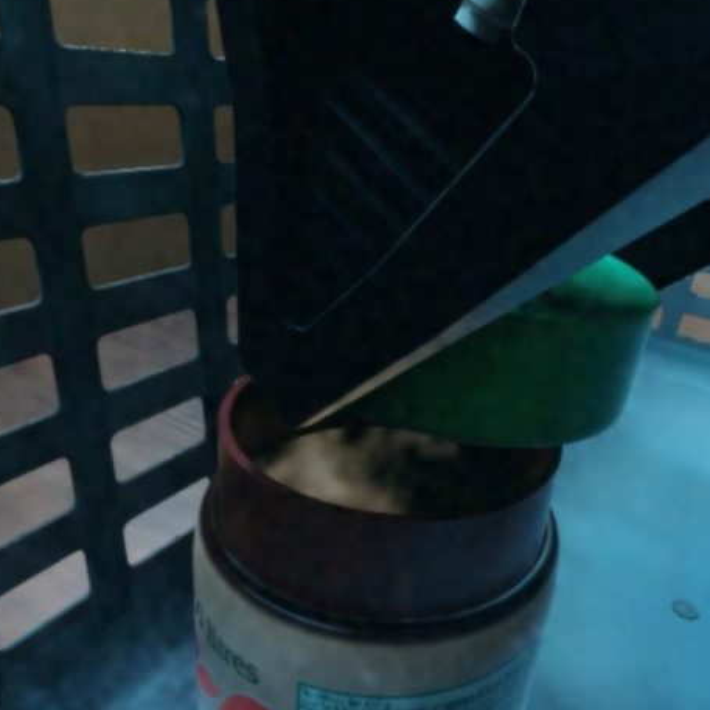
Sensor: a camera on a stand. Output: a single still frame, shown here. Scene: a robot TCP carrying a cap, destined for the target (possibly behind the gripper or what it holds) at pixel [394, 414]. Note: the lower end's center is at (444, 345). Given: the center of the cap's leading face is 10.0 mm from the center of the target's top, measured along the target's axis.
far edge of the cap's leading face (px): (447, 289)
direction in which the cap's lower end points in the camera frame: [-0.22, 0.90, 0.39]
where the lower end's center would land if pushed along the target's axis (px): (437, 393)

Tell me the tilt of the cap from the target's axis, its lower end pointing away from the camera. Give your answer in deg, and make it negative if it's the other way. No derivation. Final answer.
-0.4

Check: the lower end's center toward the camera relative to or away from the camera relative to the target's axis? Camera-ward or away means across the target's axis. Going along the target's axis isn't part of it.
away

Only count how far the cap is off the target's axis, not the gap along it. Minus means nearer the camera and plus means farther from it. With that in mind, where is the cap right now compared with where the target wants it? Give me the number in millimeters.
+10.2 mm
